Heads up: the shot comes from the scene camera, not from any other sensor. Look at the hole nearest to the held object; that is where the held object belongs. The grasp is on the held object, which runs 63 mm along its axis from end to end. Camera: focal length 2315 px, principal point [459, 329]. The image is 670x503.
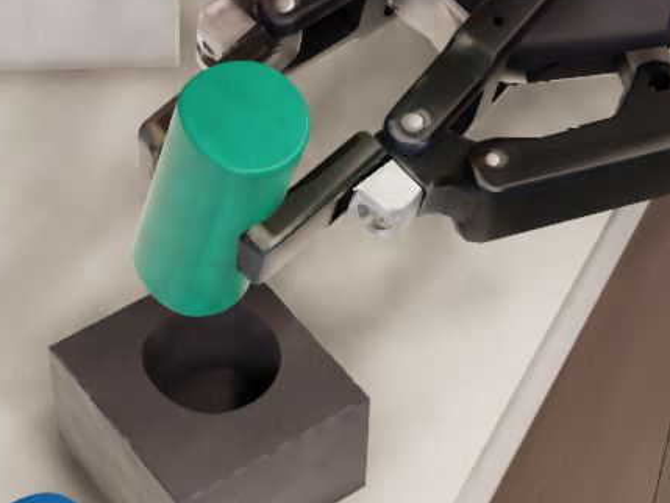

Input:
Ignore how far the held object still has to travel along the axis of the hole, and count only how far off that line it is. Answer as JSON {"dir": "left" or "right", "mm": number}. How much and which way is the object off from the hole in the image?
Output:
{"dir": "left", "mm": 3.7}

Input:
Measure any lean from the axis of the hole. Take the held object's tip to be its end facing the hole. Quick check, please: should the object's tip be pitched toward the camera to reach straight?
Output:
Yes

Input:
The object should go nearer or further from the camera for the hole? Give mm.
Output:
Nearer, 1.1 mm.

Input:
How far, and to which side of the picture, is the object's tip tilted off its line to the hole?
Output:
11° to the left

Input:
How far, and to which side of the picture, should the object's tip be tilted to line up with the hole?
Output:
11° to the right
